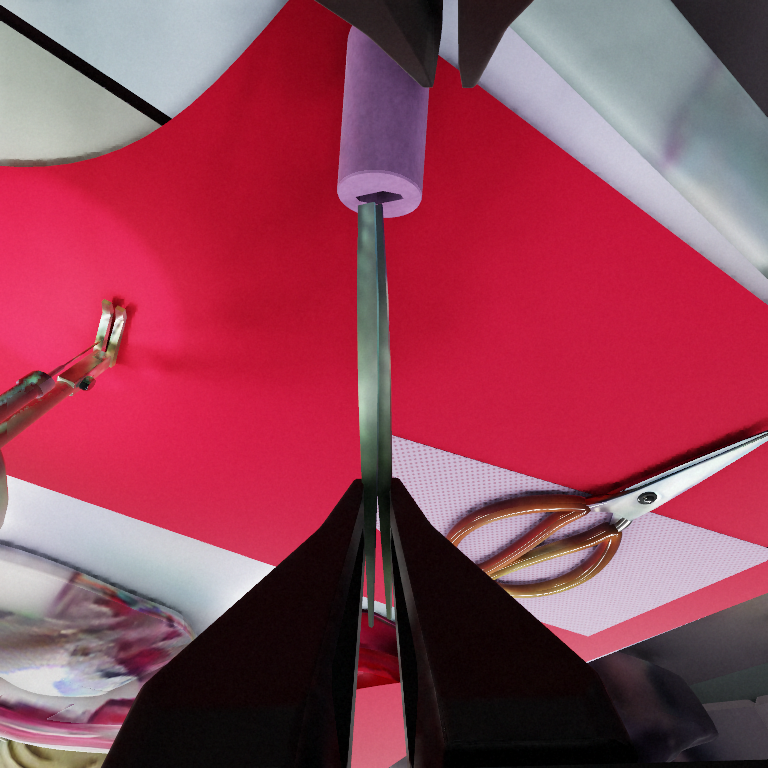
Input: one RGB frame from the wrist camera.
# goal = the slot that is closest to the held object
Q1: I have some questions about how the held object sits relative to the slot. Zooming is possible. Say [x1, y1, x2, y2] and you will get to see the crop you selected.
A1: [300, 180, 450, 330]
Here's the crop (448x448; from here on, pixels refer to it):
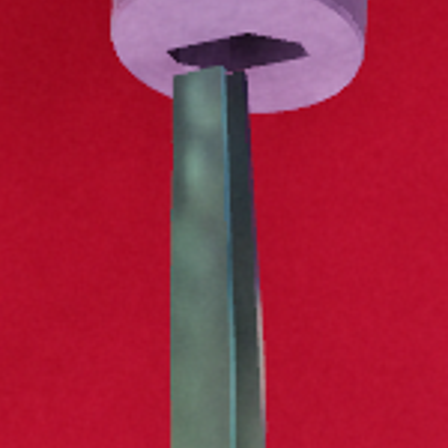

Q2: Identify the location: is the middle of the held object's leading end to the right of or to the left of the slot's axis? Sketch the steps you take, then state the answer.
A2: Leading end at (209, 71), slot at (237, 53)
Gap along the axis ≈ 1.9 mm
Pushed straight in, it lands at (210, 50)
Its miss has a component of 26.7 px left
Scale that way ≈ 10.96 px/mm
Offset = 26.7 / 10.96 = 2.4 mm
Final answer: Left

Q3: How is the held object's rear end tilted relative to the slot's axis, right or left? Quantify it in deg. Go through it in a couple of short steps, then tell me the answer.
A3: Leading end at (209, 71)
30 mm back along its center line: (217, 404)
If it were straight, that would be at (187, 398)
The difference has a component of 30.6 px right
At about 10.84 px/mm, that's 30.6 / 10.84 = 2.8 mm
Its rear end leans asin(2.8 / 30) = 5° that way, so its leading end points left
Final answer: 5 degrees right

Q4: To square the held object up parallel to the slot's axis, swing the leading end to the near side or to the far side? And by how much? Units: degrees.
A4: 6 degrees to the far side
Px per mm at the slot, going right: 10.9
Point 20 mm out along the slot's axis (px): (222, 270)
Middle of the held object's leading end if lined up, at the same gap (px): (236, 74)
